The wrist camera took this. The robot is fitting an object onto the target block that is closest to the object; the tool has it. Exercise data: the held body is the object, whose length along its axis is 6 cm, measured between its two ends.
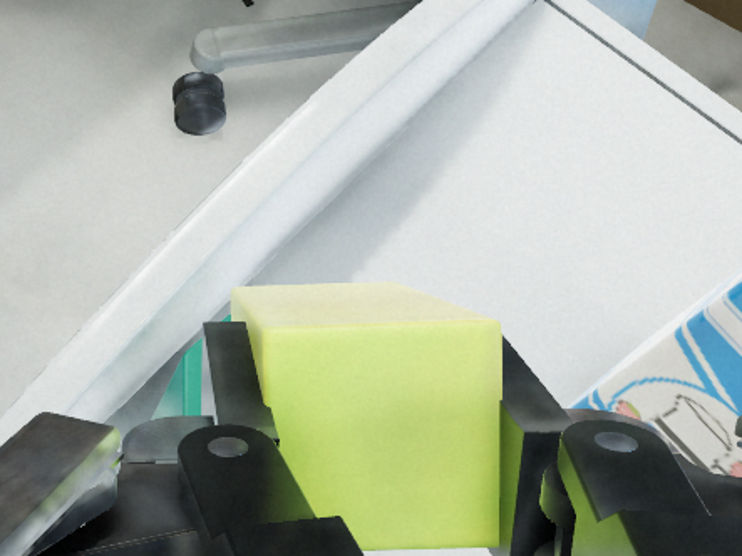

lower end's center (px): (315, 364)
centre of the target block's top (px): (281, 397)
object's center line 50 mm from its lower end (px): (369, 421)
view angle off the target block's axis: 28°
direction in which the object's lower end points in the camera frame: [0.03, -0.07, 1.00]
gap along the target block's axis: 0.0159 m
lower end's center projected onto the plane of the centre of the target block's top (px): (290, 397)
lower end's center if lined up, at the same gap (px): (306, 364)

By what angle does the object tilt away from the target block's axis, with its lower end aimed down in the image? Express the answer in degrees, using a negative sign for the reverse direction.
-32

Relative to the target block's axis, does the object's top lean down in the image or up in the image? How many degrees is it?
down, 32°
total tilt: 34°
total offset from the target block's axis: 0.0017 m
